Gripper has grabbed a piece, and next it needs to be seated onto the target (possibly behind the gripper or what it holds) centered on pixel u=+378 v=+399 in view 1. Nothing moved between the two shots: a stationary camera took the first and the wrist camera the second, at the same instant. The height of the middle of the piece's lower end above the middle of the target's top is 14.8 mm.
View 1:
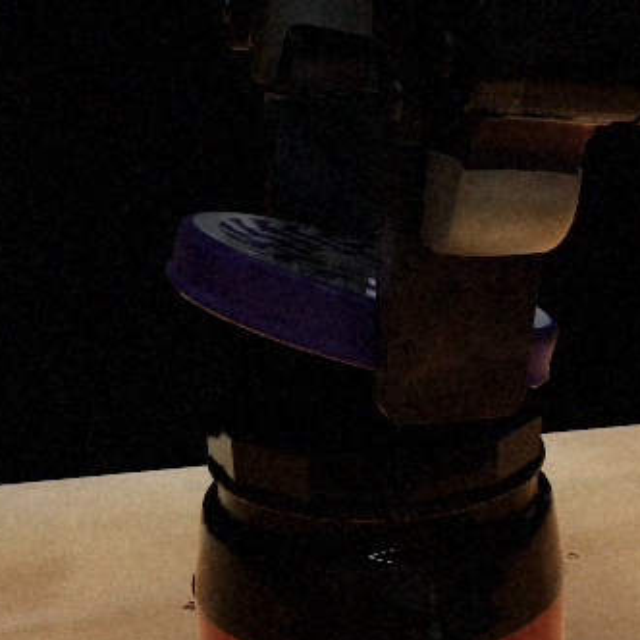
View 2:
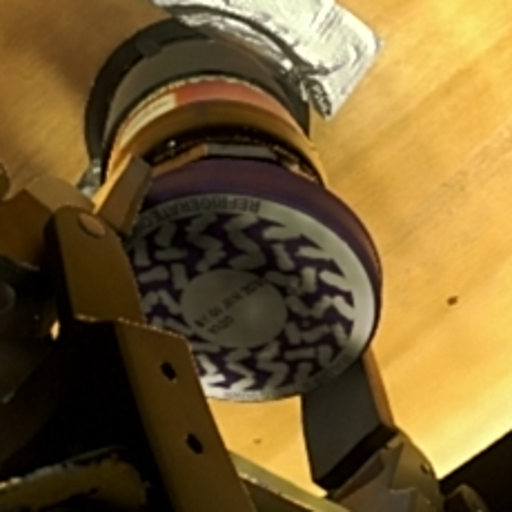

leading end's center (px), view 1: [364, 321]
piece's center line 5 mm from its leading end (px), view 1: [371, 294]
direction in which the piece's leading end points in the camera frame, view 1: [-0.29, 0.91, 0.28]
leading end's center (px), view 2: [237, 285]
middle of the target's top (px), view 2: [228, 264]
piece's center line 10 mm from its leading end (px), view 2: [232, 314]
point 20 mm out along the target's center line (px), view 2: [237, 306]
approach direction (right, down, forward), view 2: [-0.09, -0.45, 0.89]
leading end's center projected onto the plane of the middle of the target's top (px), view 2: [231, 255]
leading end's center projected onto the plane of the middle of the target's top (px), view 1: [367, 402]

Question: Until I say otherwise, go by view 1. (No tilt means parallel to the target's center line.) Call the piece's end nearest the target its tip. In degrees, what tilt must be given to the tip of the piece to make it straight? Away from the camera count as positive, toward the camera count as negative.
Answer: +2°

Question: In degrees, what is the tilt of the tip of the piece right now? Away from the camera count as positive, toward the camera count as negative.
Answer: -2°

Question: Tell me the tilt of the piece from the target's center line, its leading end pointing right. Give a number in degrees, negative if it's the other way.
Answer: -16

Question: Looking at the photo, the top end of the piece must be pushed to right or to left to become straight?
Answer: left

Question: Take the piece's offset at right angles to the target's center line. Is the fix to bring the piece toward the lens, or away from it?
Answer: Away from the lens, 2 mm.

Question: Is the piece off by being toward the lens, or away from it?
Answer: Toward the lens, 2 mm.

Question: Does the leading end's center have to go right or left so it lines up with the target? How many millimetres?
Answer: 2 mm right

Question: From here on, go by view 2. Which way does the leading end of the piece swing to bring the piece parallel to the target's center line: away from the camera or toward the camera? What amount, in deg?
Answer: 8° away

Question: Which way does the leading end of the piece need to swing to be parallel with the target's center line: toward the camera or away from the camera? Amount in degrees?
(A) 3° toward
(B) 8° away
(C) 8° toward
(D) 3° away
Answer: B
